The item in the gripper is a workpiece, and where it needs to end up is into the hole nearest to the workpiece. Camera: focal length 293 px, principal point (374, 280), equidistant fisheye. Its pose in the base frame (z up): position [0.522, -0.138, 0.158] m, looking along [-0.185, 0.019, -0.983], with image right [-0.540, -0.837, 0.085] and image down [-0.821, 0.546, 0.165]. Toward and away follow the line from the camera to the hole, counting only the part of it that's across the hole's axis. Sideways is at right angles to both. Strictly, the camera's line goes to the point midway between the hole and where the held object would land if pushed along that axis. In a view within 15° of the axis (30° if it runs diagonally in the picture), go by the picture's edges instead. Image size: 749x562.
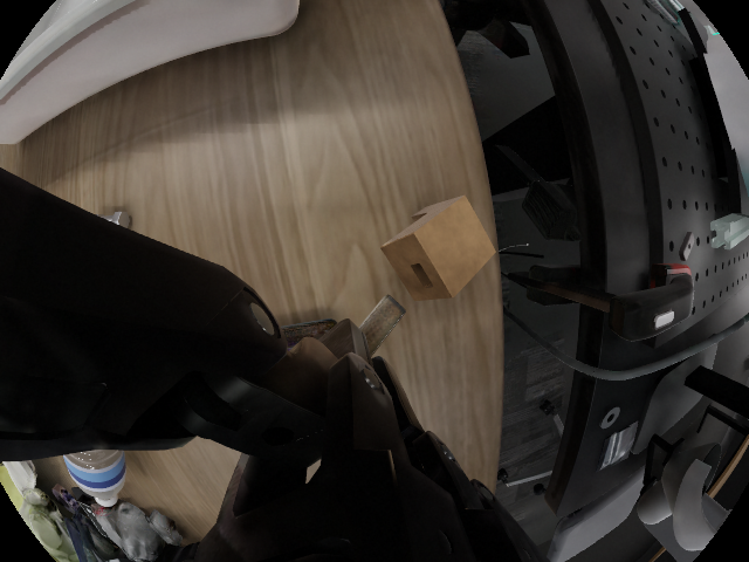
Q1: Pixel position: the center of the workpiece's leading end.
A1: (395, 303)
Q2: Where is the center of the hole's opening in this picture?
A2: (422, 276)
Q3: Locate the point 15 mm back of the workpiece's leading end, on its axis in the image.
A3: (369, 335)
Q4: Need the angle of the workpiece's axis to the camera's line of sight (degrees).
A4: 64°
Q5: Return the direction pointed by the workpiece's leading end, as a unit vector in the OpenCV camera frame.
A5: [0.59, -0.67, 0.45]
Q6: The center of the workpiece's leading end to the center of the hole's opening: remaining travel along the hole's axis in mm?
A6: 9.9 mm
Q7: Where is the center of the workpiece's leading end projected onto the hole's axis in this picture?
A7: (402, 293)
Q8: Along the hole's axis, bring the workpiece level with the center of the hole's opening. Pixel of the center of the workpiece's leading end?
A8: (413, 287)
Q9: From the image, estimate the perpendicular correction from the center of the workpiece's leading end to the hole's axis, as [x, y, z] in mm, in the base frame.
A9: [3.9, -4.0, 7.8]
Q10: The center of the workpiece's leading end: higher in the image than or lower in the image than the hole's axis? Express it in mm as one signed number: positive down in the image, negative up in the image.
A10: +1.0
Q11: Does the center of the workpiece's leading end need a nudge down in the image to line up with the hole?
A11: no
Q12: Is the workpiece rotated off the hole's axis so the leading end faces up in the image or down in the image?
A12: up
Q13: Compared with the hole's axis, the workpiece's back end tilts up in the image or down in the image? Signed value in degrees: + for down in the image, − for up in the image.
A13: +9
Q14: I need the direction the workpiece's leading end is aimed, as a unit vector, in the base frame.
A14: [0.15, -0.85, -0.50]
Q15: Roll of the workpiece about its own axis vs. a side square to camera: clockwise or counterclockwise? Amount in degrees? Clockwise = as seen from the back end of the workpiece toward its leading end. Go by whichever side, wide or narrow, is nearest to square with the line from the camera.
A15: clockwise, 10°
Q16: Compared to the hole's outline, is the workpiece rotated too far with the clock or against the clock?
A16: against
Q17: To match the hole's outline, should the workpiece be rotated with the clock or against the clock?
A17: with
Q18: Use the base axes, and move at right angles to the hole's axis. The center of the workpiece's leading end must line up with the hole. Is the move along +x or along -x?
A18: +x
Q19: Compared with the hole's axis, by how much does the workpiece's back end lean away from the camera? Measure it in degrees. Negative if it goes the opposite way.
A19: 0
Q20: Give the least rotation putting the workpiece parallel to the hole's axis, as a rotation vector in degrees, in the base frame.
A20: [-3, 4, -8]
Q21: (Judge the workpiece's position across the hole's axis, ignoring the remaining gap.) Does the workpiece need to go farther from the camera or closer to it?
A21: Closer to the camera, by 9.5 mm.
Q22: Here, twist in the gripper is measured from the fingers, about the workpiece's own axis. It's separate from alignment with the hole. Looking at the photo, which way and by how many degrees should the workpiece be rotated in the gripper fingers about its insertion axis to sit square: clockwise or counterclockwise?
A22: clockwise, 12°
